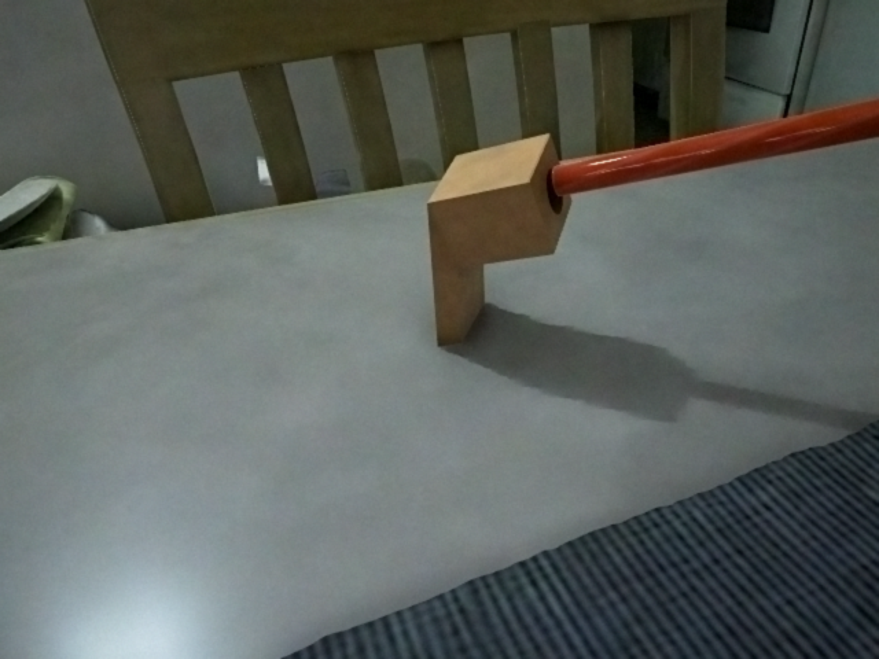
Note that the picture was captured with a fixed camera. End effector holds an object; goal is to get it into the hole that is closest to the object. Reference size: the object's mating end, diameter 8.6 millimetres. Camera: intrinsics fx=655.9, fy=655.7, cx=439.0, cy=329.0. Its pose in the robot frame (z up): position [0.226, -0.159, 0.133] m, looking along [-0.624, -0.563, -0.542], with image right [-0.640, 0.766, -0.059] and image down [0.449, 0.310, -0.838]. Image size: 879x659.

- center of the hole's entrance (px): (554, 191)
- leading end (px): (556, 181)
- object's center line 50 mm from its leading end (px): (749, 143)
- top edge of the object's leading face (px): (554, 166)
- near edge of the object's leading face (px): (552, 182)
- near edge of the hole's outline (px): (547, 193)
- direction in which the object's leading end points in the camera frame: [-0.88, 0.08, 0.47]
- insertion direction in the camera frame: [-0.87, 0.08, 0.50]
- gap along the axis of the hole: 1.8 mm
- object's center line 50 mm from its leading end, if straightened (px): (749, 142)
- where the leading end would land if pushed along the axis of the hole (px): (550, 182)
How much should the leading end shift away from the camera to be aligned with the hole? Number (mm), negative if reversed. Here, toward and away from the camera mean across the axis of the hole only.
2.5
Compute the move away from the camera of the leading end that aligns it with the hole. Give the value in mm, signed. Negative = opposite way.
2.5
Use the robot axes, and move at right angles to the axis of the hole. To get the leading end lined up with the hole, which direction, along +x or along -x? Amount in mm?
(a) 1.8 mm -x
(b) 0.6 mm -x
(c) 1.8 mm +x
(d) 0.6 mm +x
a
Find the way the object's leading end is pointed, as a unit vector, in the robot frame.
[0.30, -0.91, -0.27]
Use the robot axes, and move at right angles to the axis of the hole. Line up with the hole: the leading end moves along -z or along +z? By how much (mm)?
-z, 3.2 mm
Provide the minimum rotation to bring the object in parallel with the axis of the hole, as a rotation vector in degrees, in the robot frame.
[1, 1, -1]
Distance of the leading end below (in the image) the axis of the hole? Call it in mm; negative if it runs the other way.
-2.7
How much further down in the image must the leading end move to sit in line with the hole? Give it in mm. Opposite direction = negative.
2.7
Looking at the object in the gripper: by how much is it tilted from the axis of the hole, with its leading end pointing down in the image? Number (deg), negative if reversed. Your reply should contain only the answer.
-0.2
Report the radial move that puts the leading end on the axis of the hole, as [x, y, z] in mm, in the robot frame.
[-1.8, 0.4, -3.2]
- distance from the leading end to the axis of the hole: 3.7 mm
